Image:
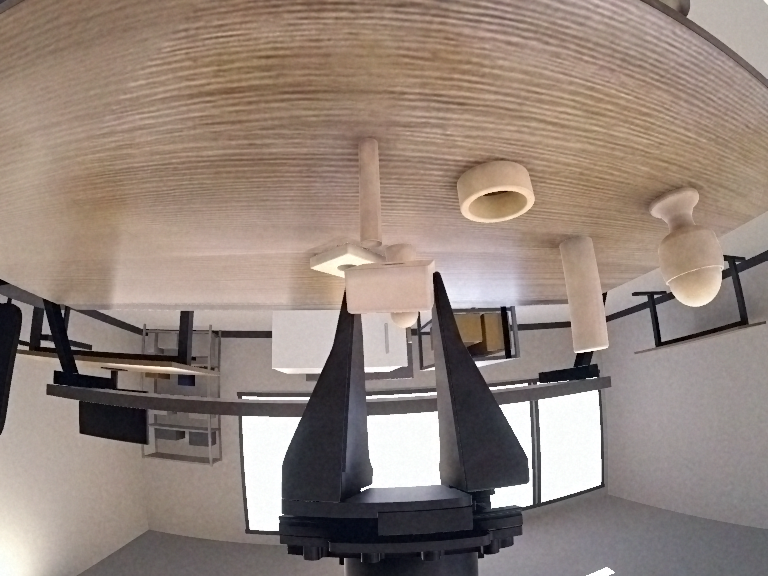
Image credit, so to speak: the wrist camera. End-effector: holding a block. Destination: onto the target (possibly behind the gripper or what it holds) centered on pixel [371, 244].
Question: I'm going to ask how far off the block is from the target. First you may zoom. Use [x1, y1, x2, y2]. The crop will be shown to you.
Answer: [340, 200, 490, 350]
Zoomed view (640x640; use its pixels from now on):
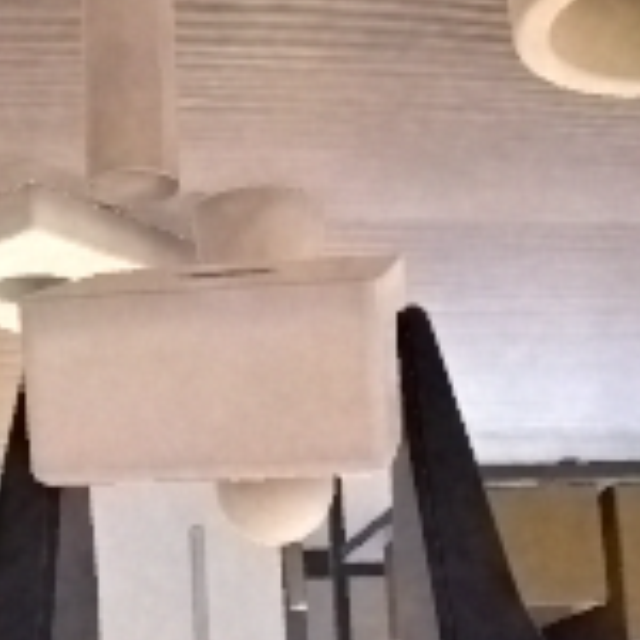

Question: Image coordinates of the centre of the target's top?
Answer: [133, 190]

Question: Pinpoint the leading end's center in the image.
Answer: [223, 273]

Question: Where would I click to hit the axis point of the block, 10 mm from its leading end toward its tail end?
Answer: [231, 386]

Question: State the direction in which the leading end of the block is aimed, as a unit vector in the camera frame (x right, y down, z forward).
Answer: [-0.07, -0.99, -0.13]

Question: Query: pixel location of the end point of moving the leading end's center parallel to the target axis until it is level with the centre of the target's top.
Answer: [218, 176]

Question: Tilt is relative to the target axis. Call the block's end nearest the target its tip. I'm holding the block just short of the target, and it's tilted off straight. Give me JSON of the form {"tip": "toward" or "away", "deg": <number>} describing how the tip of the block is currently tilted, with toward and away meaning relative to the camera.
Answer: {"tip": "toward", "deg": 23}

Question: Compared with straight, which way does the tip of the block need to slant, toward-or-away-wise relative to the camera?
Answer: Away from the camera

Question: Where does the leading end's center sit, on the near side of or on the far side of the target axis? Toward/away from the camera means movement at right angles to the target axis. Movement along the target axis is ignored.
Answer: Near side

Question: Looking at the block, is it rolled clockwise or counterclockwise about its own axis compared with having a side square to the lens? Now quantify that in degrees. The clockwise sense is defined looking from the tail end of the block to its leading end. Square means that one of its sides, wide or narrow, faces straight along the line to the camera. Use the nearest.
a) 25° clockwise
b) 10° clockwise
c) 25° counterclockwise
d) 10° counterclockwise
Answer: d

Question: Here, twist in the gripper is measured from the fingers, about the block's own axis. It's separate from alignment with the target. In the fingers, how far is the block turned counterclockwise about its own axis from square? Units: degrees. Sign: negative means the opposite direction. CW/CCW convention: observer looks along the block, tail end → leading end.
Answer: 9
